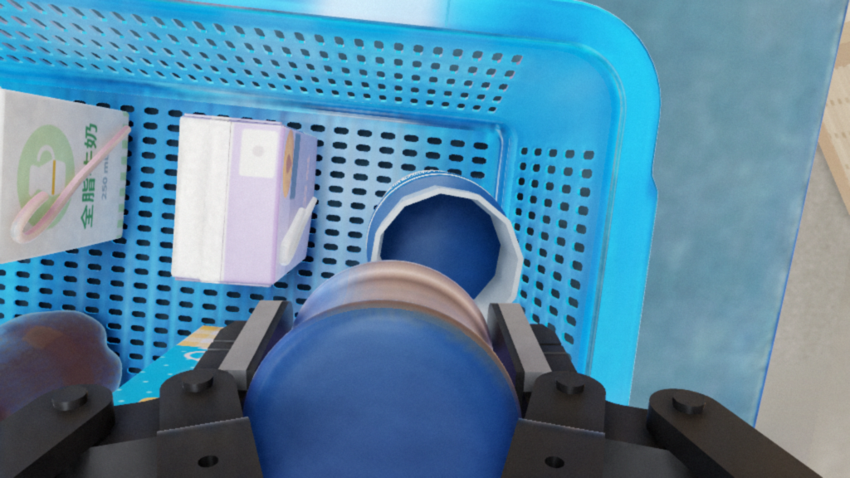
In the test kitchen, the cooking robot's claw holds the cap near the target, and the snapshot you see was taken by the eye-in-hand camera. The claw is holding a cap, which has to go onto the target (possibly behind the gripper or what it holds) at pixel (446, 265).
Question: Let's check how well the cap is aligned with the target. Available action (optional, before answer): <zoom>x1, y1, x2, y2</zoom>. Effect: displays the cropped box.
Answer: <zoom>190, 48, 620, 478</zoom>
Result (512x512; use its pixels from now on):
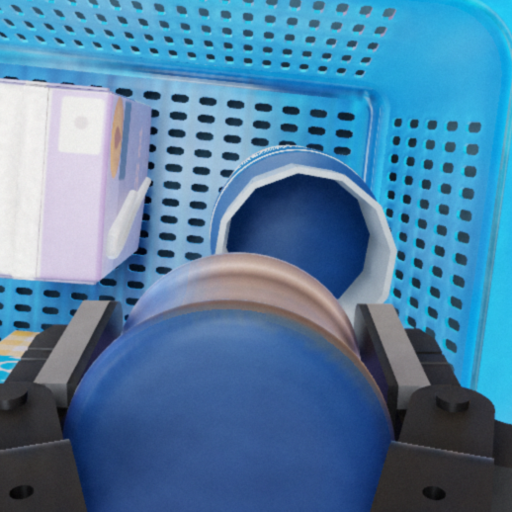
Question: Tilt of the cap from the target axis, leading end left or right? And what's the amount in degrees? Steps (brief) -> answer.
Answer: Leading end at (238, 371)
30 mm back along its center line: (230, 445)
If it were straight, that would be at (233, 425)
The difference has a component of 2.8 px left
At about 6.47 px/mm, that's 2.8 / 6.47 = 0.4 mm
Its back end leans asin(0.4 / 30) = 1° that way, so its leading end points right
Answer: Right, 1°
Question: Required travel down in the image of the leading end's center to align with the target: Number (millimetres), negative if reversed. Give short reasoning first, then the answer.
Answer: Leading end at (238, 371), target at (305, 258)
Gap along the axis ≈ 25.0 mm
Pushed straight on, it lands at (241, 339)
Its miss has a component of 81.3 px down in the image
Scale that way ≈ 4.45 px/mm
Offset = 81.3 / 4.45 = 18.3 mm
Answer: -18.3
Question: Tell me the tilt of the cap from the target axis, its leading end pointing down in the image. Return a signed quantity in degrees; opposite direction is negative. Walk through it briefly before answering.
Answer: Leading end at (238, 371)
30 mm back along its center line: (230, 445)
If it were straight, that would be at (233, 425)
The difference has a component of 20.6 px down in the image
At about 6.26 px/mm, that's 20.6 / 6.26 = 3.3 mm
Its back end leans asin(3.3 / 30) = 6° that way, so its leading end points up in the image
Answer: -6
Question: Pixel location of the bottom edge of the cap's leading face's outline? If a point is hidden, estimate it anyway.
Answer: (239, 482)
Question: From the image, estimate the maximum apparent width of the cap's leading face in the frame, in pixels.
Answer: 245 px
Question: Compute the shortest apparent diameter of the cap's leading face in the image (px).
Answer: 229 px
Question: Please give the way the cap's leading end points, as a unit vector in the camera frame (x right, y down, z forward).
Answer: [-0.01, -0.21, 0.98]
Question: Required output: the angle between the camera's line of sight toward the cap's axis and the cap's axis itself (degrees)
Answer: 22°
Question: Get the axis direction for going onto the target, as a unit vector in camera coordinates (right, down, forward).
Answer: [-0.02, -0.10, 0.99]
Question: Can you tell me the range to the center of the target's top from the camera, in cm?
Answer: 17.7 cm
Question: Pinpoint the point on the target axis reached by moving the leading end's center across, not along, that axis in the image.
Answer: (312, 276)
